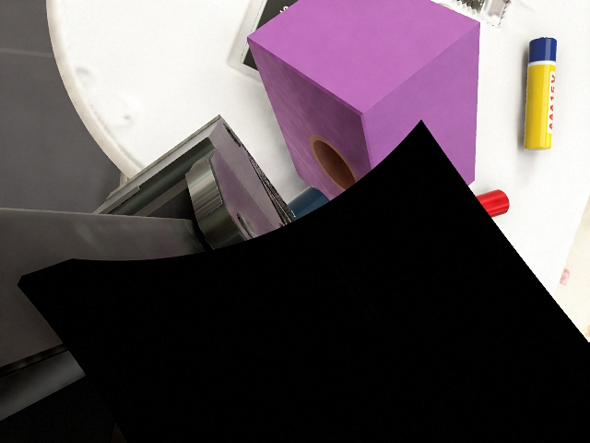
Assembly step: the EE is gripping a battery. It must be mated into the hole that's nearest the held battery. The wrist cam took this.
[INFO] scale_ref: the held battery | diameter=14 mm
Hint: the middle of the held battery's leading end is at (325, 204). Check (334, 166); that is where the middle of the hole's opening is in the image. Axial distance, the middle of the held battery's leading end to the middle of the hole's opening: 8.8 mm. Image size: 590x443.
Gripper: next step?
Shift the battery 6.9 mm up in the image. Then guide it straight in.

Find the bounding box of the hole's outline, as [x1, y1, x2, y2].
[313, 140, 356, 191]

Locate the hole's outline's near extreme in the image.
(342, 159)

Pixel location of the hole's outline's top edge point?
(314, 141)

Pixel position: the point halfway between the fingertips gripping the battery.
(273, 243)

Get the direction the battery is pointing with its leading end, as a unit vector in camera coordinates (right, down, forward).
[0.77, -0.60, 0.20]
